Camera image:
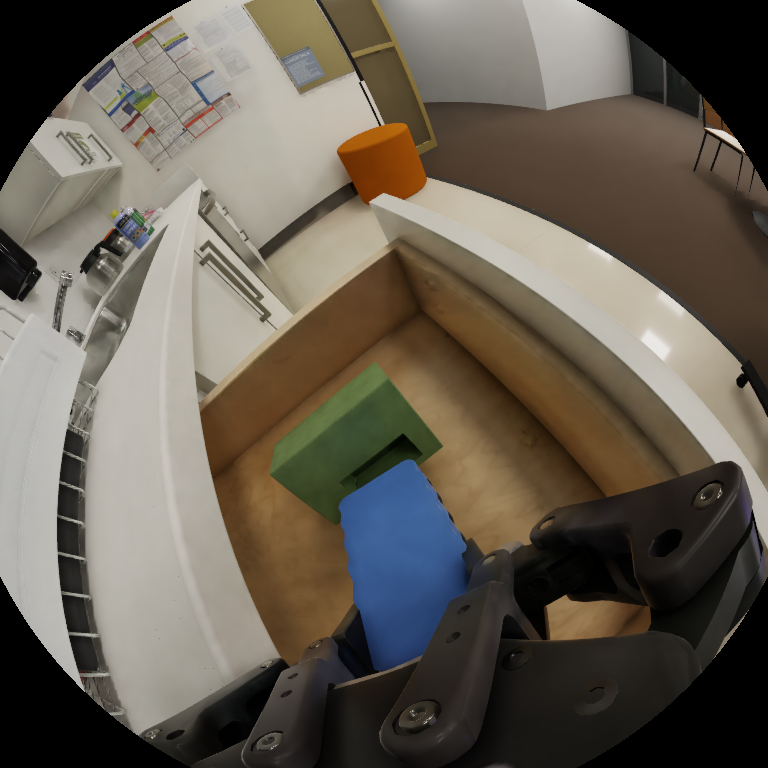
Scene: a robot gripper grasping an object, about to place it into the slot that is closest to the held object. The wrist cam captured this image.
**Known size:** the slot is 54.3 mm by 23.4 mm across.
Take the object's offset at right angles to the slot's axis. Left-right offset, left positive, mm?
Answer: 4 mm

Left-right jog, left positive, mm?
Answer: -4 mm

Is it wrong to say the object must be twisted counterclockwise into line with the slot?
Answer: No

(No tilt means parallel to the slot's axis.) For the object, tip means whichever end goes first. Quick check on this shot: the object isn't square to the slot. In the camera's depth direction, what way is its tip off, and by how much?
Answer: Away from the camera, 2°

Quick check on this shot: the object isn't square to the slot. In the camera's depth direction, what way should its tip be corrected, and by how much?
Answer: Toward the camera, 2°
